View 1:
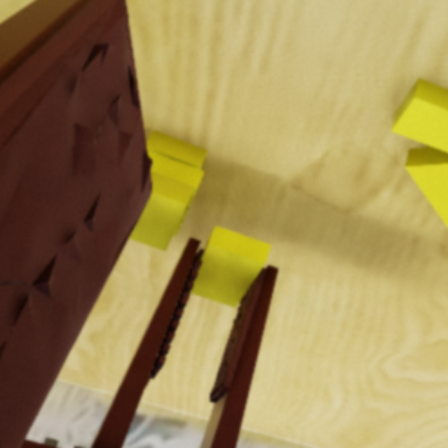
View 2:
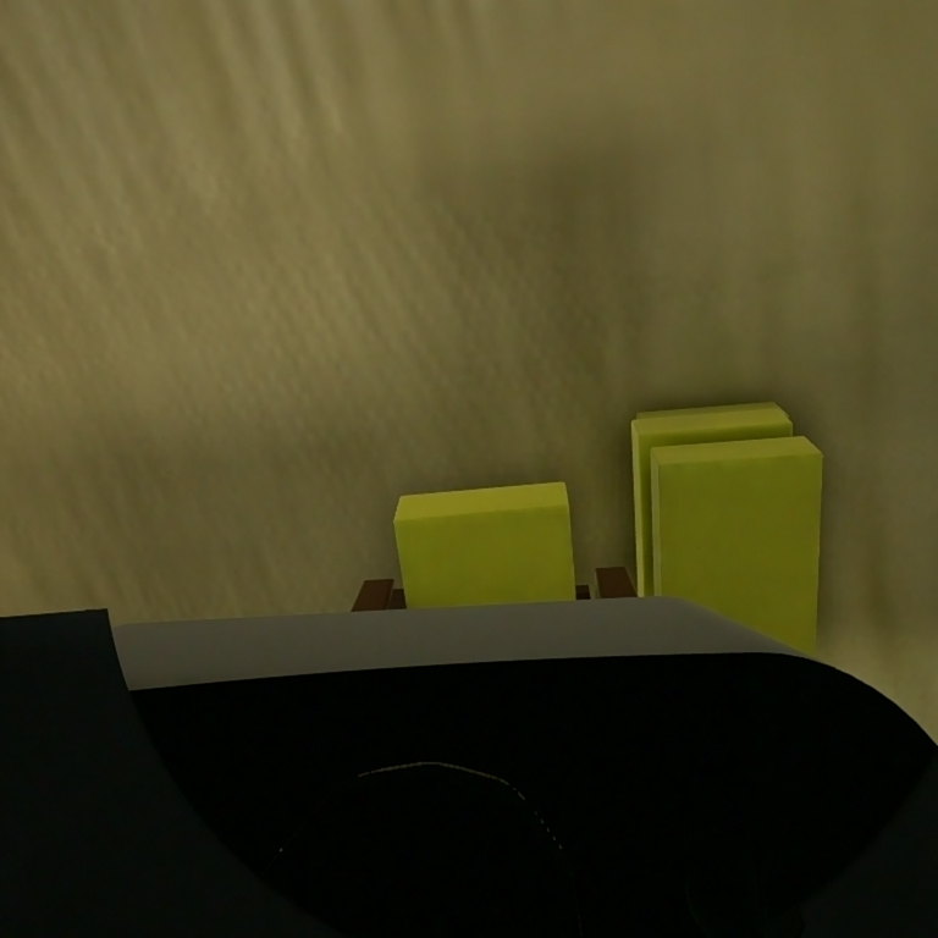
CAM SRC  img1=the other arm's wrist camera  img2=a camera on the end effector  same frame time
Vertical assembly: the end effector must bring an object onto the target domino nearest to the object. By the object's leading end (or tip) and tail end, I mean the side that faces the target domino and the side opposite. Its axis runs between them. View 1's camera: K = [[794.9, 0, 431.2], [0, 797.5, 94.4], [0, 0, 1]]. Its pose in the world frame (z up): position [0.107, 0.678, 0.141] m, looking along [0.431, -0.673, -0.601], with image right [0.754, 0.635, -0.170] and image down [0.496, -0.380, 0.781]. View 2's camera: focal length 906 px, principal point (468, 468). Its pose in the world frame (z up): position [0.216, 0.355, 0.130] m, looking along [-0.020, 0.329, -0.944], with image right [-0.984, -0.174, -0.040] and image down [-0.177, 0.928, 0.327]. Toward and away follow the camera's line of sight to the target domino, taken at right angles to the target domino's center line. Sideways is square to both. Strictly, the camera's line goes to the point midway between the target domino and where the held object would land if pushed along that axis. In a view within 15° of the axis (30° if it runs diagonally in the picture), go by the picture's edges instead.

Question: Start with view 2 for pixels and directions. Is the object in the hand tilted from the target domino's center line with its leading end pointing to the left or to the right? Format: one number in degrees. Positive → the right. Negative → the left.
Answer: 0
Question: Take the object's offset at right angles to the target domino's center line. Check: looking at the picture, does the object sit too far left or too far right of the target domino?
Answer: Too far left
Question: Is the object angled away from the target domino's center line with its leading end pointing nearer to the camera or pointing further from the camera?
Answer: Nearer
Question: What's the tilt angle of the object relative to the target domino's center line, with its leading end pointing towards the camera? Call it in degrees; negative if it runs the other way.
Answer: 2
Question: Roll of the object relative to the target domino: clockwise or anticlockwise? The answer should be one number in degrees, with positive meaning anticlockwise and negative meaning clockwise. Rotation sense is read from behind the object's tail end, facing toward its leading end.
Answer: 1
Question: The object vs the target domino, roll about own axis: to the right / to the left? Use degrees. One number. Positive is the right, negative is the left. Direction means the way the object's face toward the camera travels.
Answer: -1
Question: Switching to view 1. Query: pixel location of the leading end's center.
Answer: (229, 259)
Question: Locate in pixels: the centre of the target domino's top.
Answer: (148, 220)
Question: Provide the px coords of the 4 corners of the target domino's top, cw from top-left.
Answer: (127, 183), (187, 205), (166, 252), (112, 233)
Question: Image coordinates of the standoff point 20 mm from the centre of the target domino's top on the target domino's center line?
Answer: (125, 271)
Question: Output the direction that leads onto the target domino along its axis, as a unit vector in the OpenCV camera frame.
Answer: [0.17, -0.78, 0.60]
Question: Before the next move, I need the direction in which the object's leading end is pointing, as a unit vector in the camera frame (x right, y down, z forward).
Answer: [0.16, -0.76, 0.63]
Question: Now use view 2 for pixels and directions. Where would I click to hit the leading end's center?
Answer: (500, 648)
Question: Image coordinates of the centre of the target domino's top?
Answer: (739, 621)
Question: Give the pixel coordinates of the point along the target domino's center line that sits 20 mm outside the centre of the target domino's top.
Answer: (783, 708)
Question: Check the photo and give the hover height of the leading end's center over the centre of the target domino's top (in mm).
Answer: 3.9 mm
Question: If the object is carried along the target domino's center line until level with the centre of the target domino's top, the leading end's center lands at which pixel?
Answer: (500, 633)
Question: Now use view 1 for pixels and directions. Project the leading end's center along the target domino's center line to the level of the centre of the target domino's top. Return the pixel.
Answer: (232, 250)
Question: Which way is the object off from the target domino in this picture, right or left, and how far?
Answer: Right, 31.6 mm
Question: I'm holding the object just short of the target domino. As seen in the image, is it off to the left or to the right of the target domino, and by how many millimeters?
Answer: To the right, 31.6 mm
